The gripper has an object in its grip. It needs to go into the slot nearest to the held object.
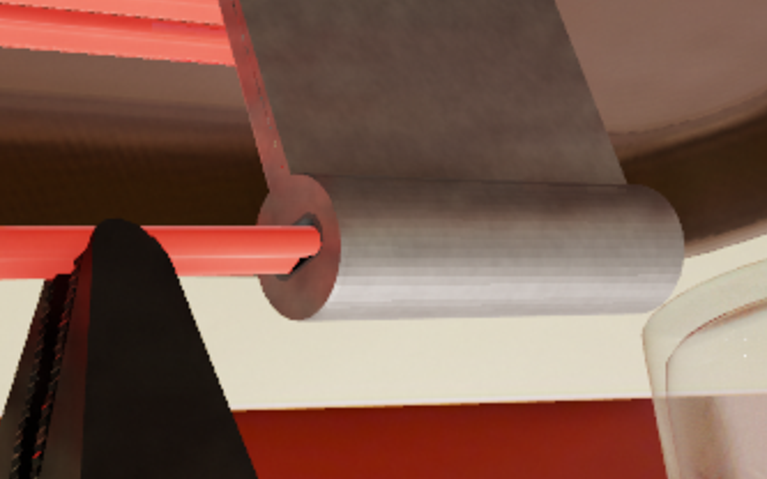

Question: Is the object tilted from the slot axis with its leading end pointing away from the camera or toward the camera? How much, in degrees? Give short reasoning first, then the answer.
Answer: If it were straight, the object would be seen about 54° from end-on
It's seen about 46° from end-on
Its rear end leans 54 - 46 = 8° toward the camera, so its leading end points away from the camera
So: Away, 8°
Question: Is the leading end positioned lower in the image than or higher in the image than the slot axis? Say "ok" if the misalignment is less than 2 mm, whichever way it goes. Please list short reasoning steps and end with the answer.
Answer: Leading end at x=297, y=250, slot at x=296, y=247
Gap along the axis ≈ 3.0 mm
Pushed straight in, it lands at x=323, y=250
Its miss has a component of 2.9 px down in the image
Scale that way ≈ 10.53 px/mm
Offset = 2.9 / 10.53 = 0.3 mm
So: ok
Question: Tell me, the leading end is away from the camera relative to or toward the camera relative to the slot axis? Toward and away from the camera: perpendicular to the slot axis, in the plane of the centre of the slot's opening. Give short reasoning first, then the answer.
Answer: Leading end at x=297, y=250, slot at x=296, y=247
Gap along the axis ≈ 3.0 mm
Pushed straight in, it lands at x=323, y=250
Its miss has a component of 27.1 px toward the camera
Scale that way ≈ 6.27 px/mm
Offset = 27.1 / 6.27 = 4.3 mm
So: Toward
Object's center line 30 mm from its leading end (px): x=34, y=253
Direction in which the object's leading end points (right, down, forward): [0.74, 0.02, 0.67]
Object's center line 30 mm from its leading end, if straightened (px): x=7, y=248
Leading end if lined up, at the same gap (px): x=270, y=247
